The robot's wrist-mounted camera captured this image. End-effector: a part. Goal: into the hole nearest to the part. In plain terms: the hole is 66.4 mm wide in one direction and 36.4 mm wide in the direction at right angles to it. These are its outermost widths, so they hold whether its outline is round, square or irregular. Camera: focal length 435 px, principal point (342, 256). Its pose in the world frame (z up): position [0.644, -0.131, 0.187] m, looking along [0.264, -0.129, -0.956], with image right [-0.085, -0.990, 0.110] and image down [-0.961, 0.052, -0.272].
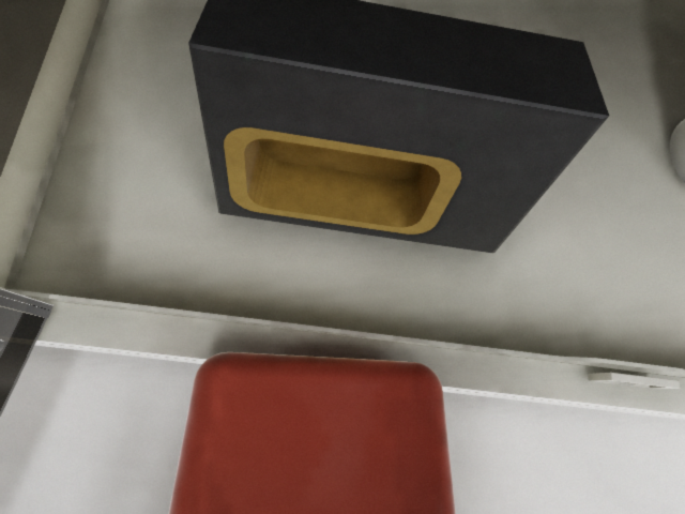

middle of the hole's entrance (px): (339, 188)
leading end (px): (319, 368)
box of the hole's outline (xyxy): [242, 134, 447, 230]
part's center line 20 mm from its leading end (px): (316, 443)
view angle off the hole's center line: 50 deg
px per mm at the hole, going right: 2.8
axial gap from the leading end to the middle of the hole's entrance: 63.7 mm
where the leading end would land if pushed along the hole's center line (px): (338, 197)
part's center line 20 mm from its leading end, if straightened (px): (311, 442)

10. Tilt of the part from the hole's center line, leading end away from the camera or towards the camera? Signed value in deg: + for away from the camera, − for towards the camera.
0

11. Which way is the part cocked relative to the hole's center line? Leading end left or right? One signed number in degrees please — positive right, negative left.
-4

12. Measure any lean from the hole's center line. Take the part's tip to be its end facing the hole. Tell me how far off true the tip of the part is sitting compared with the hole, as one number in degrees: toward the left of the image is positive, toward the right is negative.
4°

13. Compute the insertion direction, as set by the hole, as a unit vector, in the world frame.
[0.95, -0.19, -0.26]

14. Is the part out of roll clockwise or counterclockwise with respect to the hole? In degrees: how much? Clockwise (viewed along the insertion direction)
0 deg

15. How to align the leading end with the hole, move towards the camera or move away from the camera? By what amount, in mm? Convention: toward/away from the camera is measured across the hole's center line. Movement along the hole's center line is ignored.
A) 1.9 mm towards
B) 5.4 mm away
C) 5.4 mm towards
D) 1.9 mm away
C

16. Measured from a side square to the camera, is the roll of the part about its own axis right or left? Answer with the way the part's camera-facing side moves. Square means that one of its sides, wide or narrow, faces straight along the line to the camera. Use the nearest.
right

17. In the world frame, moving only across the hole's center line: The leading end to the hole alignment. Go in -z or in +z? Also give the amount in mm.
+z, 5.2 mm

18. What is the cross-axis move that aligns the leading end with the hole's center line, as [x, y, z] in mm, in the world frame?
[1.4, 0.0, 5.2]

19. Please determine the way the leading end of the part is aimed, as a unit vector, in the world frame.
[0.96, -0.12, -0.26]
